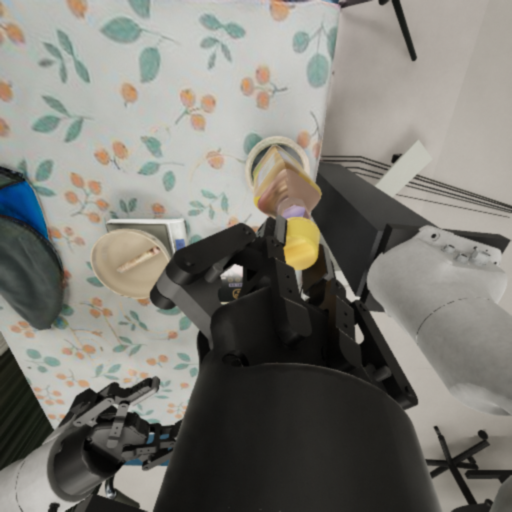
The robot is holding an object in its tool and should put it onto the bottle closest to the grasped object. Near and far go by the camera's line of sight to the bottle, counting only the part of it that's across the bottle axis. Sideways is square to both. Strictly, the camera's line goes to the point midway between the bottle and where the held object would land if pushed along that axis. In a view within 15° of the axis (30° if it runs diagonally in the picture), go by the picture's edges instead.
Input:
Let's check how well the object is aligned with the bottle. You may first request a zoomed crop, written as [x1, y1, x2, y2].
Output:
[240, 150, 340, 250]
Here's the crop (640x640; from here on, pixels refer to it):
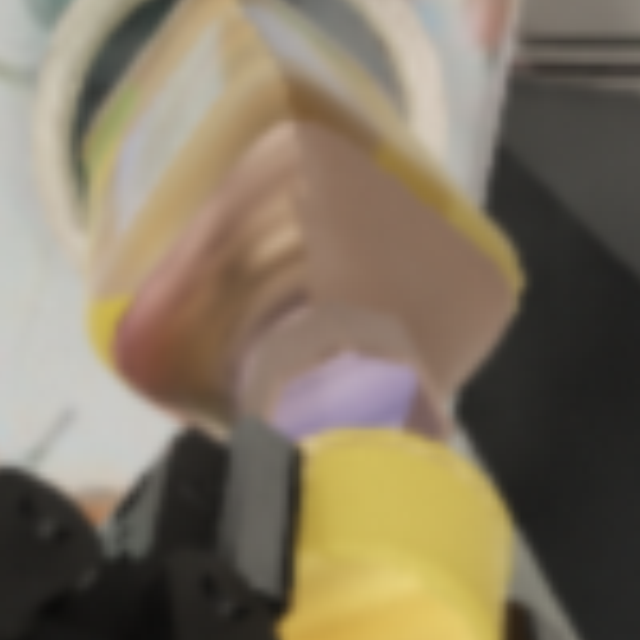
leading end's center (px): (368, 548)
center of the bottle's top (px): (352, 439)
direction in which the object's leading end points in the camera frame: [0.19, -0.64, 0.75]
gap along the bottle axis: 3.50 cm
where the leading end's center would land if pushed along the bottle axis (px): (330, 439)
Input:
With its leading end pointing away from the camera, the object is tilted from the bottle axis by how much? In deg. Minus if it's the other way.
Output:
-7
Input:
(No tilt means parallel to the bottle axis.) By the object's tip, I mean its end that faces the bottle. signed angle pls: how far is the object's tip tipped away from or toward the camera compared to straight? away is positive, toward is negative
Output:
-7°
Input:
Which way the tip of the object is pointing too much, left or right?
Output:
It points too much to the right.
